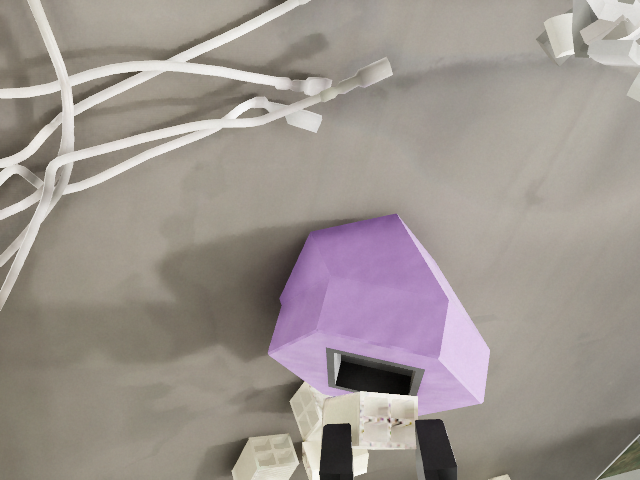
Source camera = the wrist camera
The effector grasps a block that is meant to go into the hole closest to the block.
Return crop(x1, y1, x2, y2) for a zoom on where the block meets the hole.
crop(310, 300, 470, 460)
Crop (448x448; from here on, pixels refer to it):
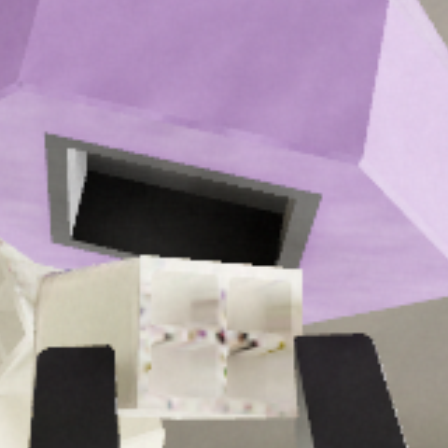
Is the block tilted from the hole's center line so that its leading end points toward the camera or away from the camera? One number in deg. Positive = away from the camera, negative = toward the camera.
-11
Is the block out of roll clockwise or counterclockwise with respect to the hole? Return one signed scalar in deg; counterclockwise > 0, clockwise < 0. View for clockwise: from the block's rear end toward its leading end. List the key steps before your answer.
Across its leading end, its midline runs from (85, 265) to (239, 278)
Matched to the hole, that would run from (77, 268) to (251, 275)
So it's rolled about 27° clockwise
Answer: -27
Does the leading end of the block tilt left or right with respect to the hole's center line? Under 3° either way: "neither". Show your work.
Leading end at (163, 272)
10 mm back along its center line: (162, 375)
If it were straight, that would be at (142, 370)
The difference has a component of 20.0 px right
At about 10.28 px/mm, that's 20.0 / 10.28 = 1.9 mm
Its rear end leans asin(1.9 / 10) = 11° that way, so its leading end points left
Answer: left
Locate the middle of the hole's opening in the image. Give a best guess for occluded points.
(174, 220)
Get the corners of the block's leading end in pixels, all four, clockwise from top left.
(36, 273), (140, 255), (302, 270), (183, 286)
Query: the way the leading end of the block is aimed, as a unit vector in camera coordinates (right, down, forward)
[0.04, -0.95, 0.32]
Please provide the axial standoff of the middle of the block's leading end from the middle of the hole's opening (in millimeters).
5.6 mm
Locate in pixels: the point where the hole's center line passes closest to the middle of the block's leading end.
(163, 273)
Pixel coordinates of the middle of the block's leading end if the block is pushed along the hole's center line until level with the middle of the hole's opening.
(175, 219)
